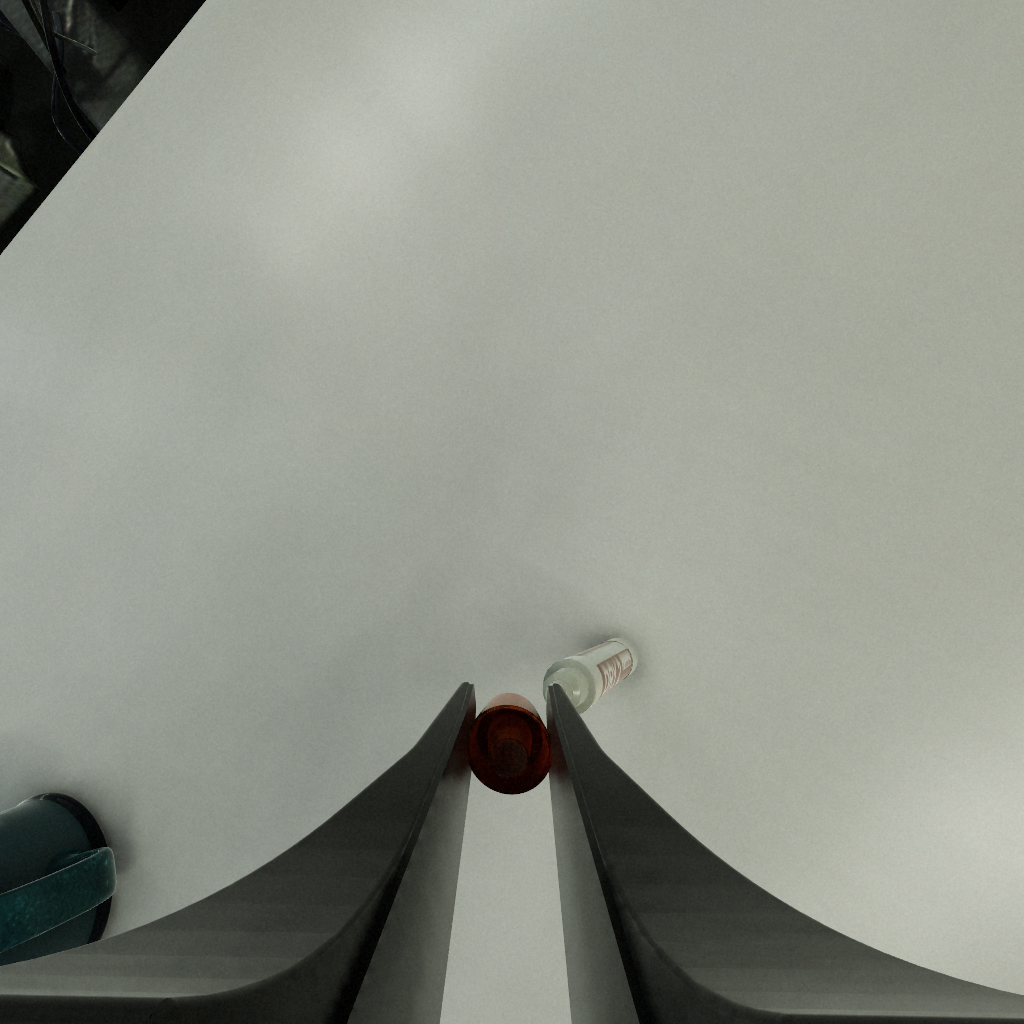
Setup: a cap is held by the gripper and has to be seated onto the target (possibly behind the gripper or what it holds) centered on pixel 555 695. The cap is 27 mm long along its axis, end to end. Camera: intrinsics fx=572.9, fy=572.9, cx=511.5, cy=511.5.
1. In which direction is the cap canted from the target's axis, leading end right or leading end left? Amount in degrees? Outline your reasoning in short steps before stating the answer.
Leading end at (510, 722)
20 mm back along its center line: (504, 749)
If it were straight, that would be at (482, 741)
The difference has a component of 21.0 px right
At about 4.35 px/mm, that's 21.0 / 4.35 = 4.8 mm
Its tail end leans asin(4.8 / 20) = 14° that way, so its leading end points left
Answer: Left, 14°
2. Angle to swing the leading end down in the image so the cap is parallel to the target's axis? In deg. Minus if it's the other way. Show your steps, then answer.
Leading end at (510, 722)
20 mm back along its center line: (504, 749)
If it were straight, that would be at (482, 741)
The difference has a component of 7.4 px down in the image
At about 4.84 px/mm, that's 7.4 / 4.84 = 1.5 mm
Its tail end leans asin(1.5 / 20) = 4° that way, so its leading end points up in the image
Answer: 4
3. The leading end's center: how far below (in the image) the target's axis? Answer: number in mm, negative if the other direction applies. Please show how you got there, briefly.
Leading end at (510, 722), target at (555, 695)
Gap along the axis ≈ 24.0 mm
Pushed straight on, it lands at (536, 705)
Its miss has a component of 10.9 px down in the image
Scale that way ≈ 3.59 px/mm
Offset = 10.9 / 3.59 = 3.0 mm
Answer: 3.0
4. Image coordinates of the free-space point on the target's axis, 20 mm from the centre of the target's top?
(537, 708)
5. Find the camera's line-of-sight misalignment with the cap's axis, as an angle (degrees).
17°
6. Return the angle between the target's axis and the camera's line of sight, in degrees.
17°
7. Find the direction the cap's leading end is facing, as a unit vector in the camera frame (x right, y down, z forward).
[0.07, 0.07, 1.00]
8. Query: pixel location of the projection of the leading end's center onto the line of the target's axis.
(532, 711)
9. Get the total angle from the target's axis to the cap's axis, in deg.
15°
